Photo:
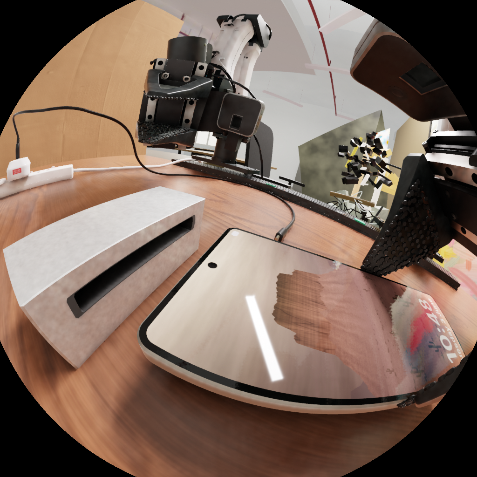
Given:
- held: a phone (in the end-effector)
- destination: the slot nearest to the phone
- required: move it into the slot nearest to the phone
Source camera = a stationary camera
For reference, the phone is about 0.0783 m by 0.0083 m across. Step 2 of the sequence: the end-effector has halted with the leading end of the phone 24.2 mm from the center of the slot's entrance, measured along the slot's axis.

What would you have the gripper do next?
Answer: Move the phone 1.9 mm down in the image and 1.3 mm away from the camera. Then guide it straight in.
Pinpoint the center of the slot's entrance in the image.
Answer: [149, 251]
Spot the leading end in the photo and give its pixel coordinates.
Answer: [196, 267]
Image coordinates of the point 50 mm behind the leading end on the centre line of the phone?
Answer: [318, 309]
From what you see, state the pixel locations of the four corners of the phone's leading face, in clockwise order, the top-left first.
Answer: [228, 226], [225, 239], [138, 345], [131, 330]
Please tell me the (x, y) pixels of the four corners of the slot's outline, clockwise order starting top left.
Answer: [72, 294], [192, 216], [191, 229], [82, 313]
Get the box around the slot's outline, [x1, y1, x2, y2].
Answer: [72, 216, 192, 313]
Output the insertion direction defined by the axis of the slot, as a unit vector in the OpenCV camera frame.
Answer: [-0.93, -0.32, 0.17]
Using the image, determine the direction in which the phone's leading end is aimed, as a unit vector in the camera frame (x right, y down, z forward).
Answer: [-0.94, -0.31, 0.16]
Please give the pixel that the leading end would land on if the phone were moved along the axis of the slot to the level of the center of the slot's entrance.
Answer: [149, 246]
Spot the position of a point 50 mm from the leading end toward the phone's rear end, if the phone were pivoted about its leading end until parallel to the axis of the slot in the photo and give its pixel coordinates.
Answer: [318, 310]
